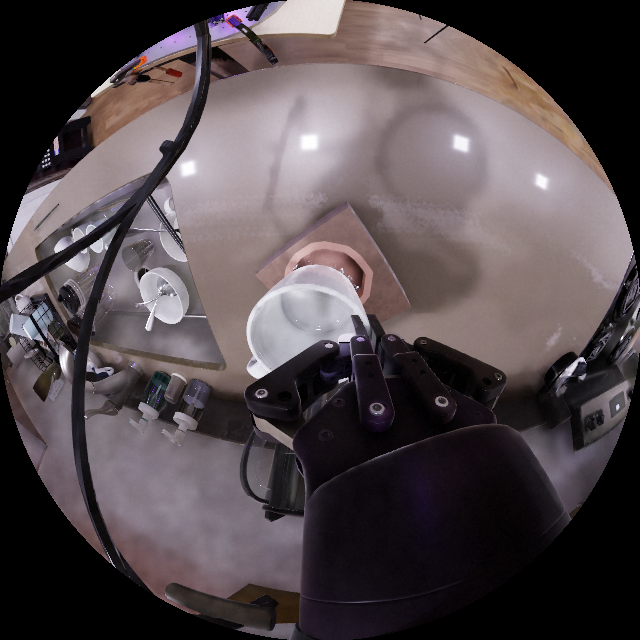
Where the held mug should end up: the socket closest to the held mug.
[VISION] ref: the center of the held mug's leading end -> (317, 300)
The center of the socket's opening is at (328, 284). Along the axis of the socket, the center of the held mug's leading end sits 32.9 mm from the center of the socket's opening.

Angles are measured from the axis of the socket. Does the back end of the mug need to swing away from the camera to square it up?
Yes
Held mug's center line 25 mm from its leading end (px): (315, 313)
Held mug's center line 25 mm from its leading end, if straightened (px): (315, 316)
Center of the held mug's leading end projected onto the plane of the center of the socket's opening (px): (320, 283)

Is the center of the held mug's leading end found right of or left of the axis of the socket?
Left

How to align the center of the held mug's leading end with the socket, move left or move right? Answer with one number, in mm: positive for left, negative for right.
-8.3
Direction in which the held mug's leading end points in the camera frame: [0.08, -0.52, 0.85]
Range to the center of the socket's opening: 24.0 cm
